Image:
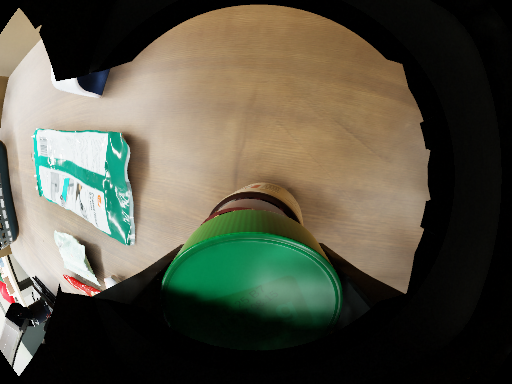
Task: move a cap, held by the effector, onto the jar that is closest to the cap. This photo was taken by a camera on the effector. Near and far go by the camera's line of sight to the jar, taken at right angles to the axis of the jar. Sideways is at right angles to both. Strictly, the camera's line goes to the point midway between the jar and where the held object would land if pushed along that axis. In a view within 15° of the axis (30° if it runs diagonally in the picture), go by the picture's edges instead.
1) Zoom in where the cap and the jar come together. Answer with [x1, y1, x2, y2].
[150, 164, 370, 384]
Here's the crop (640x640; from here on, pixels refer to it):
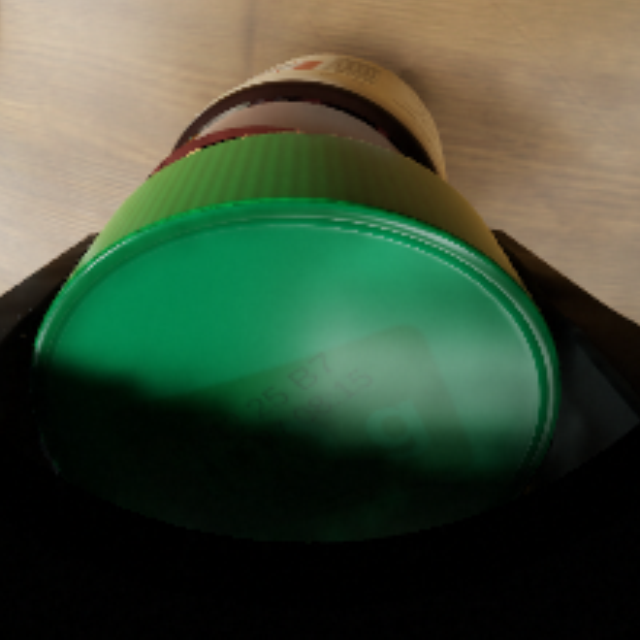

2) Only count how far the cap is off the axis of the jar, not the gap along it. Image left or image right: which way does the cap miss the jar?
Image right

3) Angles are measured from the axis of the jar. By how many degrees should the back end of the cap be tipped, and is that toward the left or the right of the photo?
10°, toward the left.
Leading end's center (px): (296, 341)
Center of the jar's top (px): (270, 280)
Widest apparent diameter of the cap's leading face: 427 px
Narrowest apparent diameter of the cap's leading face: 350 px
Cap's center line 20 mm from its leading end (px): (294, 427)
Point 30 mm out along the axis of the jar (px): (219, 375)
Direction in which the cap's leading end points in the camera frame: [0.00, -0.18, 0.98]
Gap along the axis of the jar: 18.7 mm
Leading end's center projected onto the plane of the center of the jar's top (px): (317, 285)
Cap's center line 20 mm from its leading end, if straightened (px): (264, 424)
